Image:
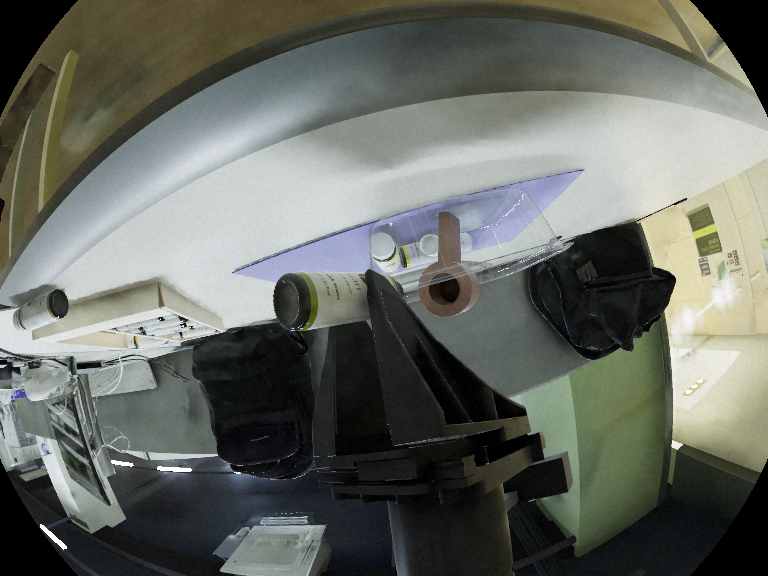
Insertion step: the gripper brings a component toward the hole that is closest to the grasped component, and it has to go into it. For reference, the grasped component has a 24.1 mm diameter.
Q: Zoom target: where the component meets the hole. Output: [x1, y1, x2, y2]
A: [210, 140, 480, 410]
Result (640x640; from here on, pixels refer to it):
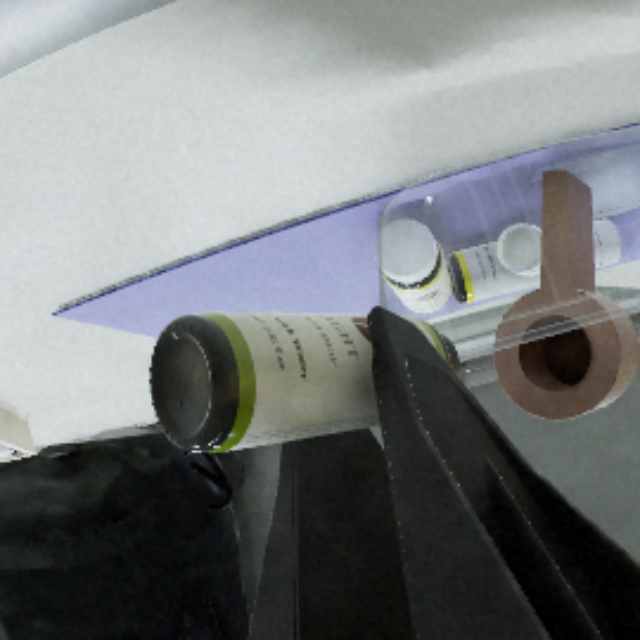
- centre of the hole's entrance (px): (554, 353)
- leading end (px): (431, 365)
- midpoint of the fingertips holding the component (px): (355, 343)
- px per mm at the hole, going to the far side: 2.8
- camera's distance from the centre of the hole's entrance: 23.5 cm
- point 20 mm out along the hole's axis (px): (534, 355)
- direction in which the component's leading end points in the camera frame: [0.61, -0.03, 0.79]
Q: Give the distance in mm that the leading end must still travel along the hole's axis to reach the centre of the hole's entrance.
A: Can't tell exactly at this size: about 73 to 98 mm. A closer look would settle it.
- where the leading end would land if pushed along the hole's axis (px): (542, 355)
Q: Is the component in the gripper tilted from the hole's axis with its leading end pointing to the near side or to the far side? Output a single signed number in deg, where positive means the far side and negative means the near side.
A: -7
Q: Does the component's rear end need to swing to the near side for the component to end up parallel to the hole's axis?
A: yes
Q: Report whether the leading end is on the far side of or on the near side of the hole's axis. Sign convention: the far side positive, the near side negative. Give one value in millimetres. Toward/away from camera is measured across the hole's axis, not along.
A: 4.5
